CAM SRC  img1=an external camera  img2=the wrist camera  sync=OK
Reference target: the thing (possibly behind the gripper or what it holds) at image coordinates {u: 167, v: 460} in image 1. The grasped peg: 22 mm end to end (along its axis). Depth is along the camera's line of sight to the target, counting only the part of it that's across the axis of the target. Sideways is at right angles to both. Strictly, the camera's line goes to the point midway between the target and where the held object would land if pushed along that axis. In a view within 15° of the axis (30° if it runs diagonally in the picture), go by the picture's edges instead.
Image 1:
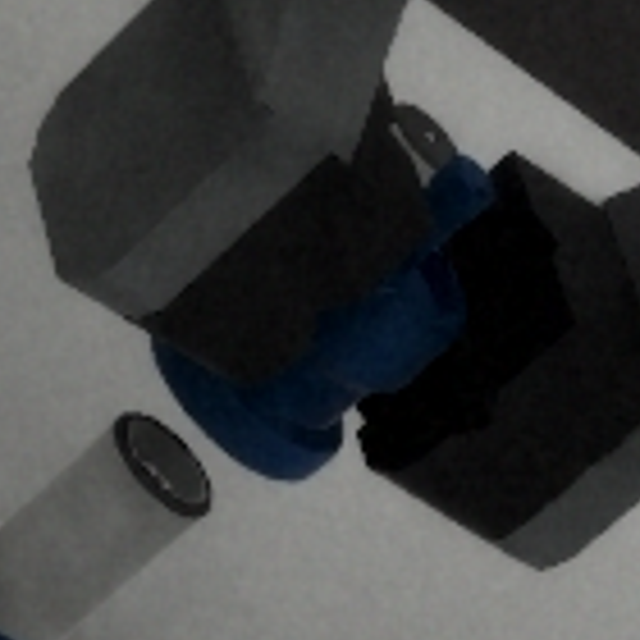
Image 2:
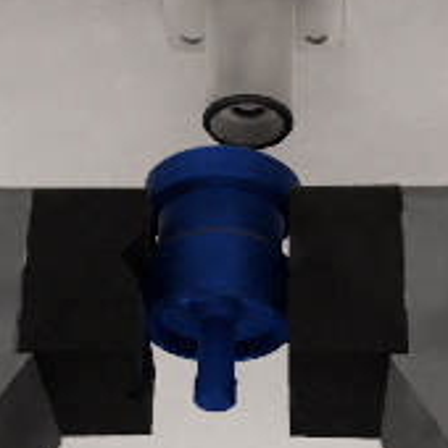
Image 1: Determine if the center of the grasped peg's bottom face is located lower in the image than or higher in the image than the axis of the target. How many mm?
higher, 0.4 mm

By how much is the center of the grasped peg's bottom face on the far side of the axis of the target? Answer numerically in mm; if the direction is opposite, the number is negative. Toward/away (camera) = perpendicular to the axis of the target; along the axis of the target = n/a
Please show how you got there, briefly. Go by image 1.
Image 1: leading end at [228, 396], target at [167, 460]
Image 2: leading end at [222, 187], target at [248, 126]
Let g be the gap along the axis, d the offset away from image 1's camera, and s the offset downward in image 1
s ≈ -0.4 mm
In image 1 it looks 5.6 mm out along the axis: 0.91 g + 0.41 d = 5.6
In image 2 it looks -2.1 mm across the axis (right is positive): -0.56 d - 0.83 s = -2.1
Solving: g = 4.2 mm, d = 4.3 mm
Answer: 4.3
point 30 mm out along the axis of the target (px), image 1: [506, 155]
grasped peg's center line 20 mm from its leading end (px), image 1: [450, 196]
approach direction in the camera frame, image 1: [-0.68, 0.58, 0.45]
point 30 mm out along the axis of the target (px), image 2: [237, 425]
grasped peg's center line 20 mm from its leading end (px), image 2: [216, 380]
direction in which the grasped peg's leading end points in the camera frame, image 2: [0.03, -0.87, 0.50]
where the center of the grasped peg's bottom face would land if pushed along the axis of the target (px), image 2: [224, 149]
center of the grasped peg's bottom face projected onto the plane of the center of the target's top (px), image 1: [184, 437]
